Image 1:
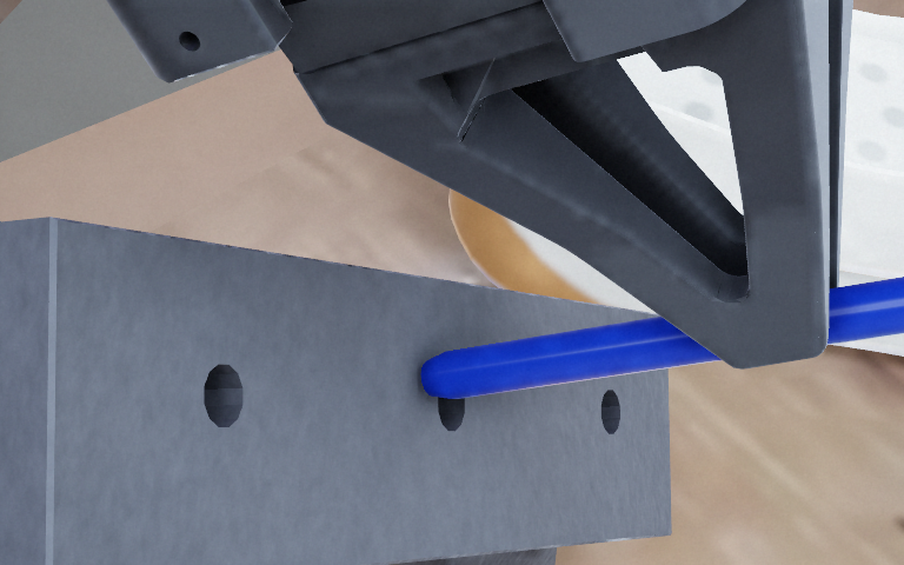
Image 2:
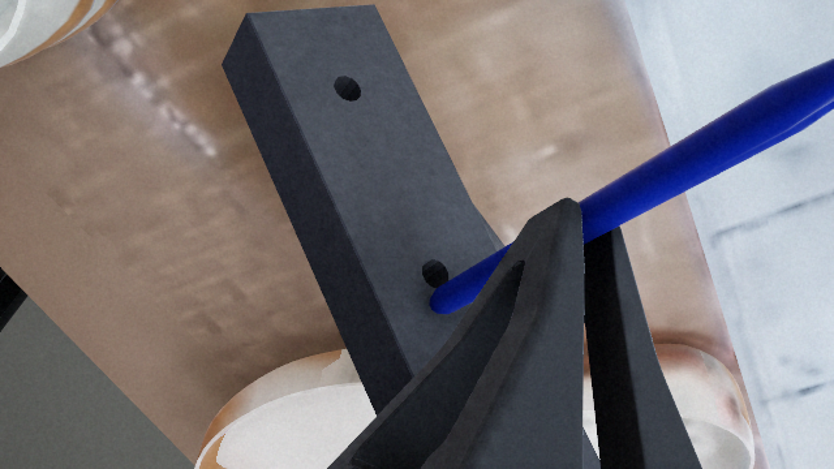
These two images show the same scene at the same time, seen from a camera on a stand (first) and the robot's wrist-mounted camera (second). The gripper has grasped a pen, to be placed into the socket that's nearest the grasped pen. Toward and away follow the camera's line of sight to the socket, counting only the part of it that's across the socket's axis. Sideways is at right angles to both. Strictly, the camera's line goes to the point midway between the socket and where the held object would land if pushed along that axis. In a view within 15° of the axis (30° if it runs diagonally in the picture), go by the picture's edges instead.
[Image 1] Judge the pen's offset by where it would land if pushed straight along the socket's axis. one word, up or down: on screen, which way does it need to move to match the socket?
down

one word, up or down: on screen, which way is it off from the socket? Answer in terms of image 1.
up

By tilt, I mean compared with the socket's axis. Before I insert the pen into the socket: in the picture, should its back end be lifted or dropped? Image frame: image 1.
Dropped

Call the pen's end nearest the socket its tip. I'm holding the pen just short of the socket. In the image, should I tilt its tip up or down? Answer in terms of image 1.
Up

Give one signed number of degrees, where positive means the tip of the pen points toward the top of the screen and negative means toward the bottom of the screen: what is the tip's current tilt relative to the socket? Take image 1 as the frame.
-5.6

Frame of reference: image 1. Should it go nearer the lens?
No

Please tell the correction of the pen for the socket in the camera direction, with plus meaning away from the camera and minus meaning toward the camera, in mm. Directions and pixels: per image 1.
+8.0 mm

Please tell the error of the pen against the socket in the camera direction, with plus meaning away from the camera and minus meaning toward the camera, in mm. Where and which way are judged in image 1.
-8.0 mm
